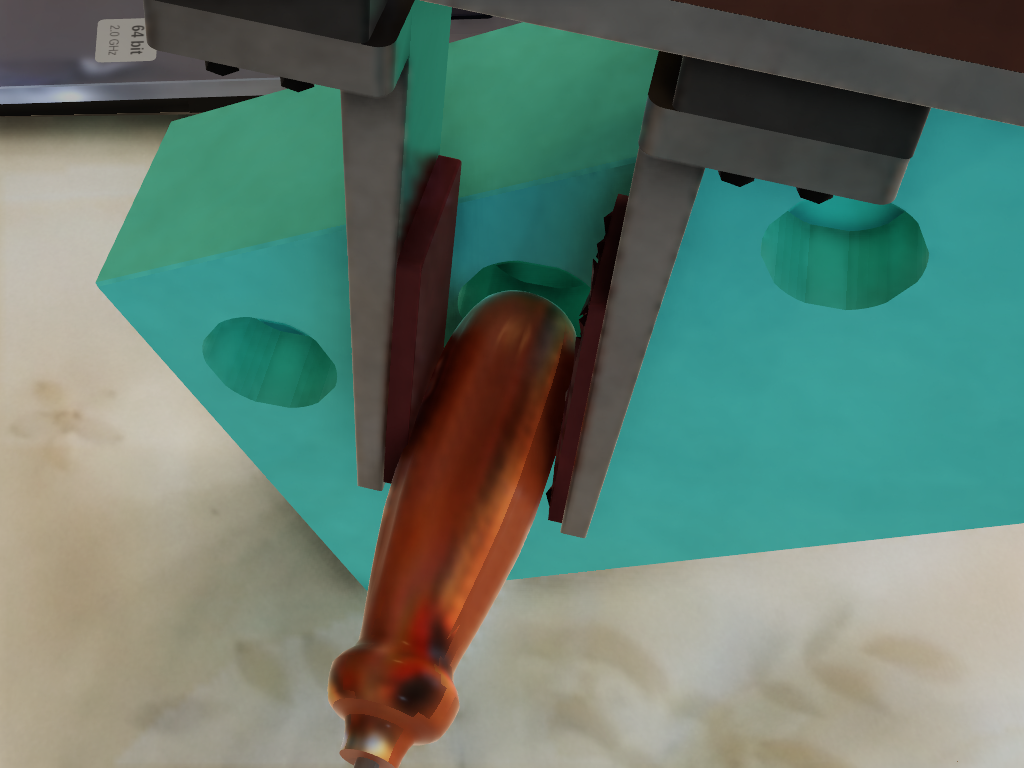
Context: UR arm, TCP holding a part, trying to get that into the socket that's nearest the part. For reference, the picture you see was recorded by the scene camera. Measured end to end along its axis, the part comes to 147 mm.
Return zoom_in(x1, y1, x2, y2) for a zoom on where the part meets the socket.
zoom_in(230, 110, 850, 730)
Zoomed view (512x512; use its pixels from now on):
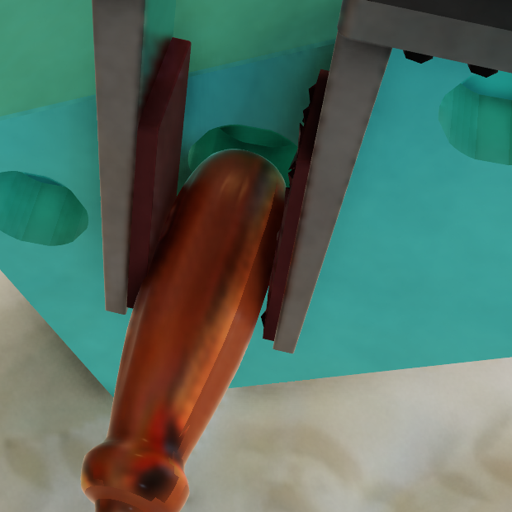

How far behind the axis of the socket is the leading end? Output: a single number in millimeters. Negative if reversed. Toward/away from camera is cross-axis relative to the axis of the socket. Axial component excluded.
-2.8

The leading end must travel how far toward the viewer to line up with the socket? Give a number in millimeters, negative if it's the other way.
-2.8

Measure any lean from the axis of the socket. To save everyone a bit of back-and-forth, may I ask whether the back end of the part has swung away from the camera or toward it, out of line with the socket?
Away

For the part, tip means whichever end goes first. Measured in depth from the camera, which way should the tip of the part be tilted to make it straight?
Away from the camera
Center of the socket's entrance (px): [248, 168]
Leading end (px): [249, 165]
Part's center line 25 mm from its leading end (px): [205, 284]
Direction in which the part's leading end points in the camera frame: [0.29, -0.81, 0.51]
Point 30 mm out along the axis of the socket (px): [218, 303]
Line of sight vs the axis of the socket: 49°
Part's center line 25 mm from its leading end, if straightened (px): [223, 277]
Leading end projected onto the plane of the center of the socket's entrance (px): [250, 157]
